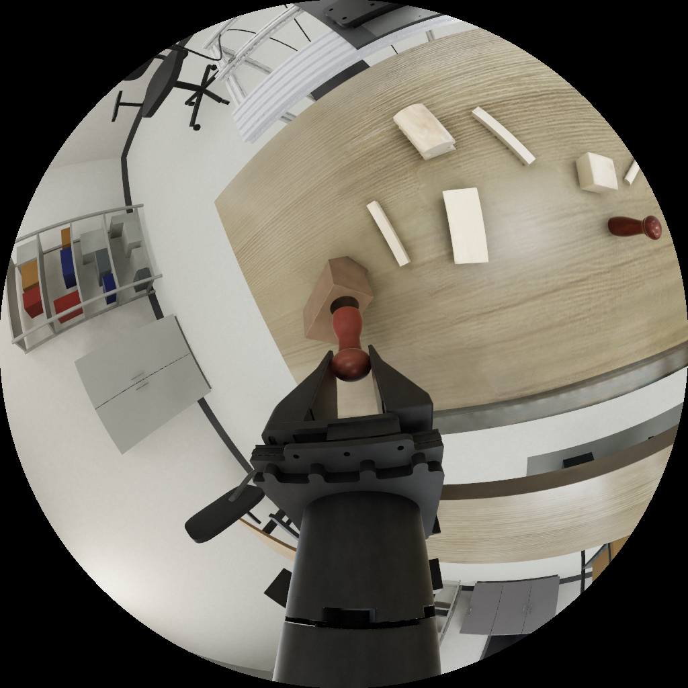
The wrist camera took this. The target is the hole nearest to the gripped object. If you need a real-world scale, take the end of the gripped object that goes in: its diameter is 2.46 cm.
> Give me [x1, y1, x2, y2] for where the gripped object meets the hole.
[270, 260, 430, 420]
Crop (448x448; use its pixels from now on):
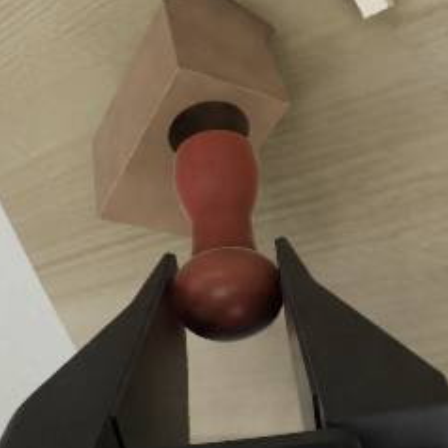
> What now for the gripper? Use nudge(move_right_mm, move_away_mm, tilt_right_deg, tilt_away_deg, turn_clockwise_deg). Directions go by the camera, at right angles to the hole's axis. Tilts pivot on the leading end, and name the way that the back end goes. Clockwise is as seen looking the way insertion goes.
nudge(0.0, 3.7, 6, 0, 0)
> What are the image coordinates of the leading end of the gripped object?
(215, 159)
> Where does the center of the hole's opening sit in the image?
(209, 133)
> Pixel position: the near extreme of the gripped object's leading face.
(207, 128)
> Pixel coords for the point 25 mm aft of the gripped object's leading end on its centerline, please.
(221, 225)
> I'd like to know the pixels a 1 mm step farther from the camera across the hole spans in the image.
2.4
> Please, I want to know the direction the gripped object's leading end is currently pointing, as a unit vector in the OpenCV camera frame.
[-0.06, -0.77, 0.63]
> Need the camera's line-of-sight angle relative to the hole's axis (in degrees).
42
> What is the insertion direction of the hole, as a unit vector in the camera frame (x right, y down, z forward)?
[-0.16, -0.75, 0.64]
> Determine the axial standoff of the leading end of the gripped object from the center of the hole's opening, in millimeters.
16
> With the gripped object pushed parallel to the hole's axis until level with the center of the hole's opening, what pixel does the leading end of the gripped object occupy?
(206, 124)
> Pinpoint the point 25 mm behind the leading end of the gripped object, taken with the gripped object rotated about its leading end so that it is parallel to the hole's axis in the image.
(231, 223)
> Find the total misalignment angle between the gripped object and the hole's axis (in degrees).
6
